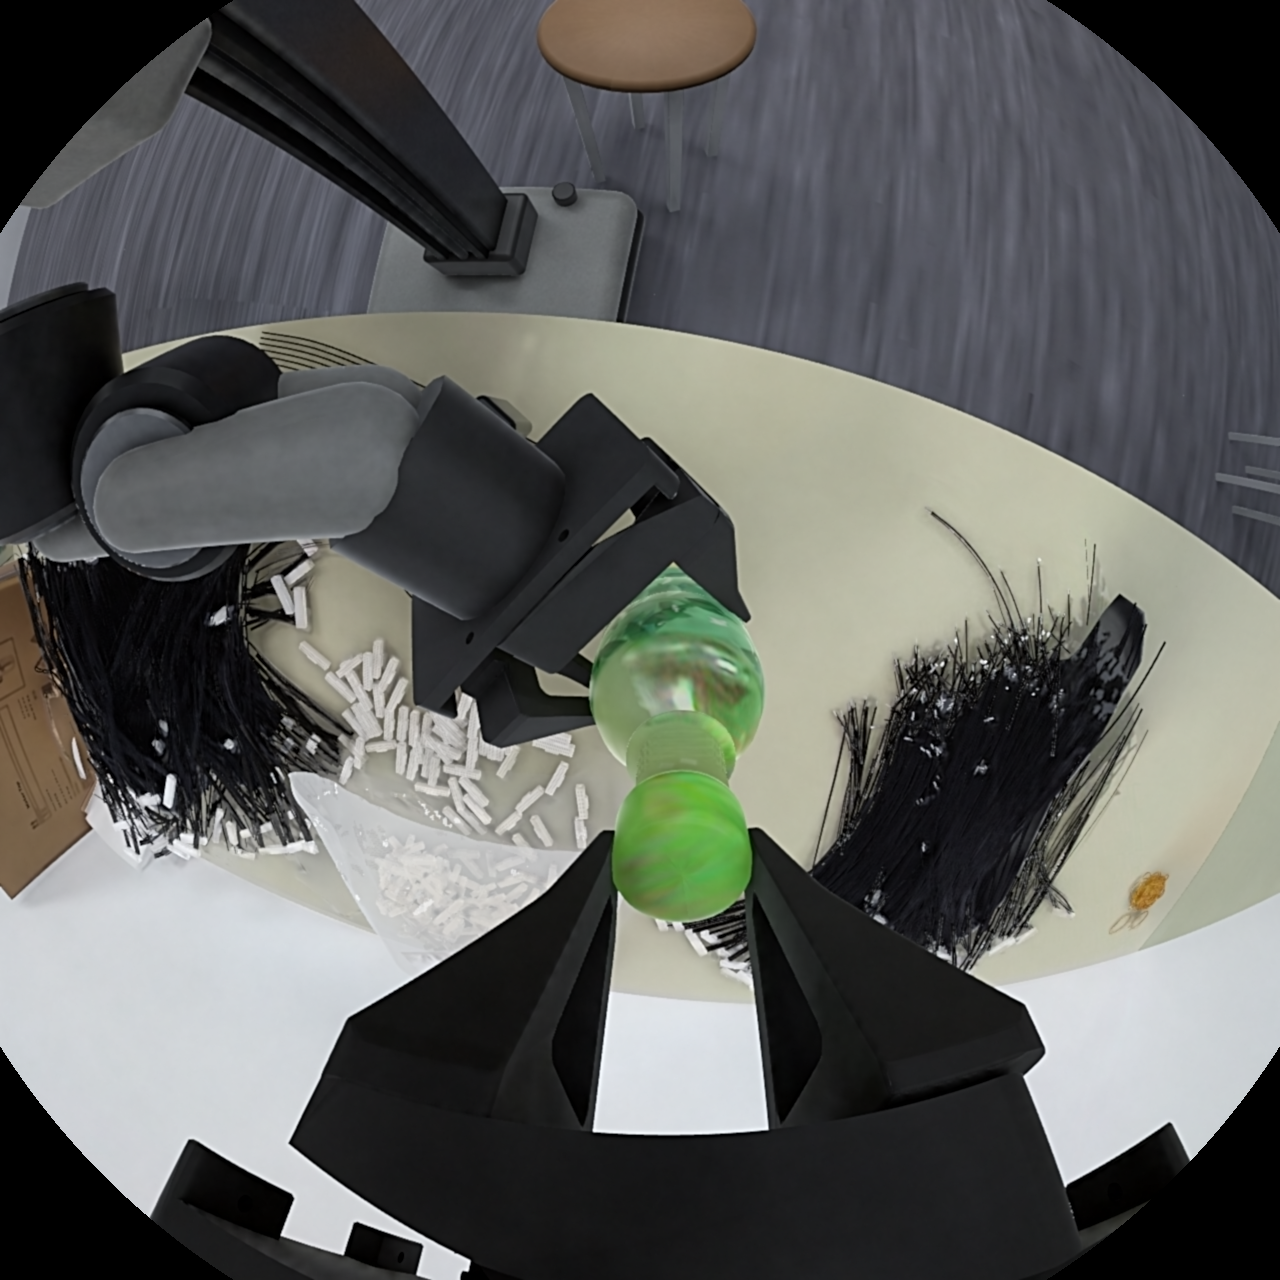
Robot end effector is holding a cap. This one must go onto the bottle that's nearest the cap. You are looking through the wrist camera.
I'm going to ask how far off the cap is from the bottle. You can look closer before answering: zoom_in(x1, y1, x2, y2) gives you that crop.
zoom_in(570, 710, 770, 910)
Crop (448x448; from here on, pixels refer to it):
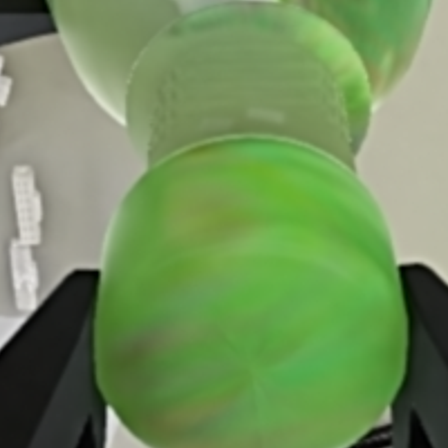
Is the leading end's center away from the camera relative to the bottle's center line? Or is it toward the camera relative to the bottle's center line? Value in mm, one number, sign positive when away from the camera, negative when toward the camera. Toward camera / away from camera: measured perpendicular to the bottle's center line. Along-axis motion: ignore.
-0.2
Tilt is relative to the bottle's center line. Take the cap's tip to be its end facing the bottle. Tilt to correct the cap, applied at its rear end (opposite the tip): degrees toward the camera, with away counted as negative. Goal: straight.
-7.4°
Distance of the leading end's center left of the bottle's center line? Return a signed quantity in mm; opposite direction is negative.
0.6
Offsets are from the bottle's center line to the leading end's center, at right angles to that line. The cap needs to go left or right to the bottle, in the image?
Right
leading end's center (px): [247, 257]
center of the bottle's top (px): [251, 195]
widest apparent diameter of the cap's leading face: 285 px
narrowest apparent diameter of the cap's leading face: 235 px
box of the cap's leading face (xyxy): [105, 132, 389, 366]
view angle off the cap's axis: 32.7 deg
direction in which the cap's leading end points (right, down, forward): [0.05, -0.22, 0.98]
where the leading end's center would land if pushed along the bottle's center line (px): [246, 194]
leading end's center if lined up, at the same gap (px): [253, 258]
